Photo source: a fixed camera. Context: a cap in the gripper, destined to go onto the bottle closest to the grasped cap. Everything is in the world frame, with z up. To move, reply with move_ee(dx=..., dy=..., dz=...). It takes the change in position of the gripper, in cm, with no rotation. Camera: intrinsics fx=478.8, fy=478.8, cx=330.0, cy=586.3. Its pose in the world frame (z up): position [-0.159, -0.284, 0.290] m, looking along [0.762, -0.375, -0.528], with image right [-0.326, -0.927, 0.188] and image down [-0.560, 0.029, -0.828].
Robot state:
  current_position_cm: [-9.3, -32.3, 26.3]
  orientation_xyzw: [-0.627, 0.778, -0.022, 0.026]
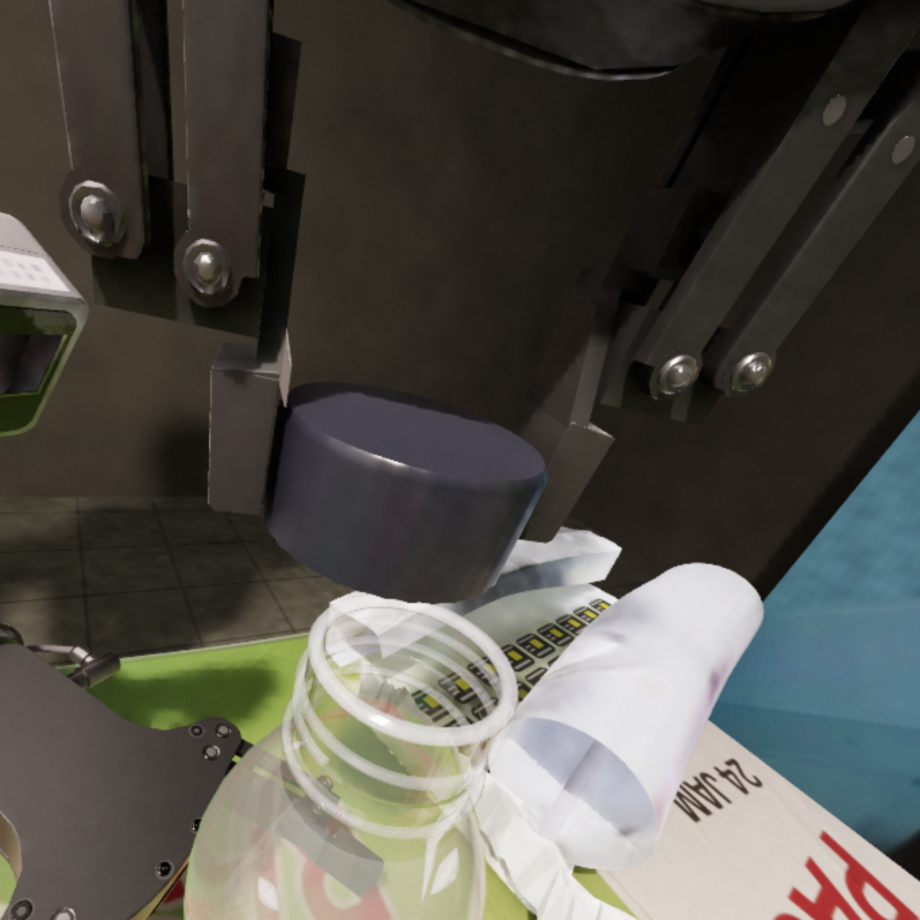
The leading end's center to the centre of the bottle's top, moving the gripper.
move_ee(dx=-1.6, dy=-0.2, dz=-1.3)
